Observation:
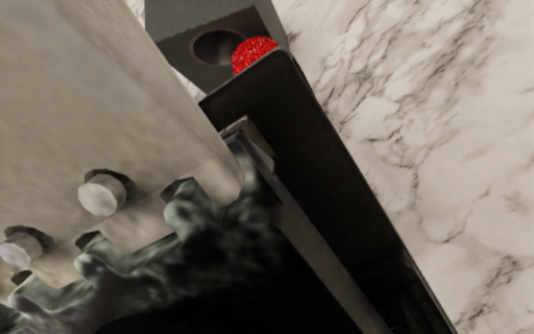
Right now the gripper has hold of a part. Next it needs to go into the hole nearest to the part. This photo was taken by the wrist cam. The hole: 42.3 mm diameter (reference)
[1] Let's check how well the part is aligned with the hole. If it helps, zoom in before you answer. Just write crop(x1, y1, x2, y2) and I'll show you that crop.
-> crop(170, 0, 360, 190)
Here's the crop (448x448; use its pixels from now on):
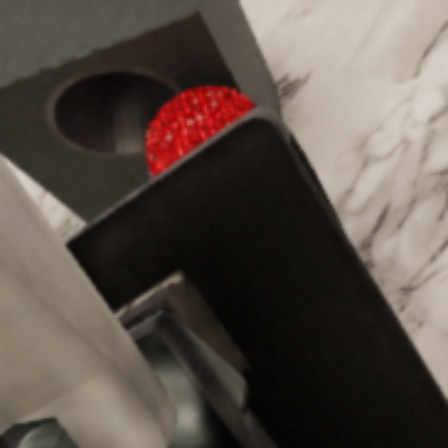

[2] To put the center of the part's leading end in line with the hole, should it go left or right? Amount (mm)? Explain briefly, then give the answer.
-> Leading end at [204, 136], hole at [119, 116]
Gap along the axis ≈ 11.9 mm
Pushed straight in, it lands at [200, 104]
Its miss has a component of 81.1 px right
Scale that way ≈ 3.04 px/mm
Offset = 81.1 / 3.04 = 26.7 mm
Final answer: 26.7 mm left

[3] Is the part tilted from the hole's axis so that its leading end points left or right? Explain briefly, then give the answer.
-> Leading end at [204, 136]
10 mm back along its center line: [209, 156]
If it were straight, that would be at [207, 163]
The difference has a component of 2.6 px right
At about 3.13 px/mm, that's 2.6 / 3.13 = 0.8 mm
Its back end leans asin(0.8 / 10) = 5° that way, so its leading end points left
Final answer: Left

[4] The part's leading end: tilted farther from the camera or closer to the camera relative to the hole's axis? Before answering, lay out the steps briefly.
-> Leading end at [204, 136]
10 mm back along its center line: [209, 156]
If it were straight, that would be at [207, 163]
The difference has a component of 5.4 px closer to the camera
At about 1.78 px/mm, that's 5.4 / 1.78 = 3.0 mm
Its back end leans asin(3.0 / 10) = 17° that way, so its leading end points farther from the camera
Final answer: Farther
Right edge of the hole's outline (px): [183, 110]
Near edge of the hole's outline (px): [110, 72]
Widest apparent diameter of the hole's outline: 129 px
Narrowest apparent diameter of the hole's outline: 82 px
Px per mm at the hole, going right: 3.0
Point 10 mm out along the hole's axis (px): [122, 143]
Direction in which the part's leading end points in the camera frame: [-0.20, -0.83, 0.51]
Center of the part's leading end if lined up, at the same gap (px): [122, 148]
